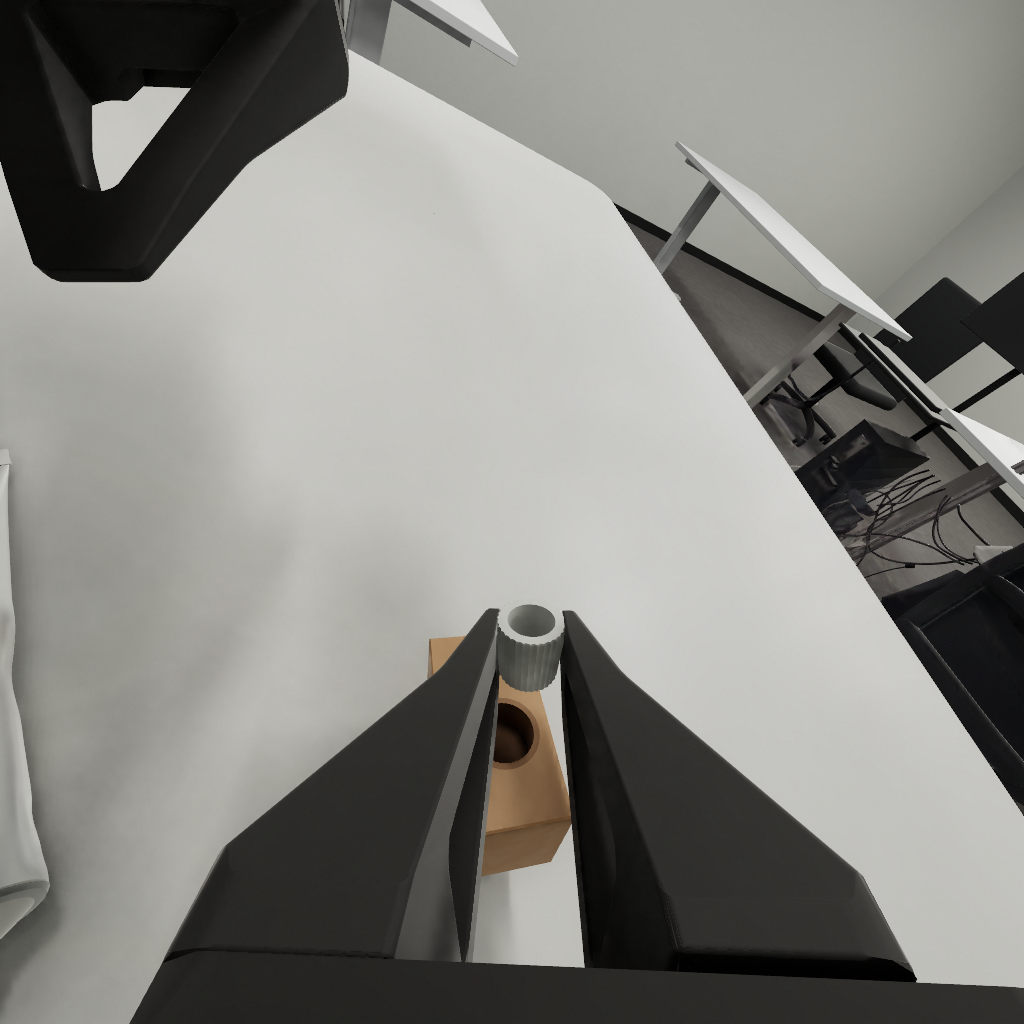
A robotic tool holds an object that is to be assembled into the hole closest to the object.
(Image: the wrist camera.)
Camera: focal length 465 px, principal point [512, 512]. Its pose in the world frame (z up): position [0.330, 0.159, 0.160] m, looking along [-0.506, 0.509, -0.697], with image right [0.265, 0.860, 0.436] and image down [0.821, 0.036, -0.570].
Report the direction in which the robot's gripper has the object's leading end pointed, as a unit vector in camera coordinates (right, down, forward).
[-0.04, 0.88, 0.47]
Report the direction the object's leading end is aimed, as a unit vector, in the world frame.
[0.47, 0.24, -0.85]
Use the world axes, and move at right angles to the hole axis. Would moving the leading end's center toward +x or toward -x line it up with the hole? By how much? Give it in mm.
+x, 1.9 mm
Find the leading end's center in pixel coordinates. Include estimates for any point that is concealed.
[527, 670]
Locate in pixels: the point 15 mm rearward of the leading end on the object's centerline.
[531, 623]
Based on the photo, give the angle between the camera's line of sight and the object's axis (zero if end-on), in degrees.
43°
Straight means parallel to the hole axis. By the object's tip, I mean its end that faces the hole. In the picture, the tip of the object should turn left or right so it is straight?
left
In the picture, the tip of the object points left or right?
right
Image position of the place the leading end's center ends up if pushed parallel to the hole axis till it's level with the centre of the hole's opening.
[513, 721]
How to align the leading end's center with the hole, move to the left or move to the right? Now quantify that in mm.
Left, 1.9 mm
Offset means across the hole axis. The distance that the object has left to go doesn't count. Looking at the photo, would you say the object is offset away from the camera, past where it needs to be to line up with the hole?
Yes
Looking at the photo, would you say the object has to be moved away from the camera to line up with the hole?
No
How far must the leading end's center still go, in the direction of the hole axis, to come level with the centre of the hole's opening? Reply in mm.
23.9 mm
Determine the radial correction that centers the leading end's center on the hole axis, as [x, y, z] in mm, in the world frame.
[1.9, -3.6, -0.2]
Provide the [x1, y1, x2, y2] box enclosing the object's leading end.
[498, 649, 556, 694]
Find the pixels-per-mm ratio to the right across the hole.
3.7
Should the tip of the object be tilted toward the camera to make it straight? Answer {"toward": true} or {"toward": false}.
{"toward": false}
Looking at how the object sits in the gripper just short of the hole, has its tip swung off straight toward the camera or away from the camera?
Its tip has swung 7° toward the camera.
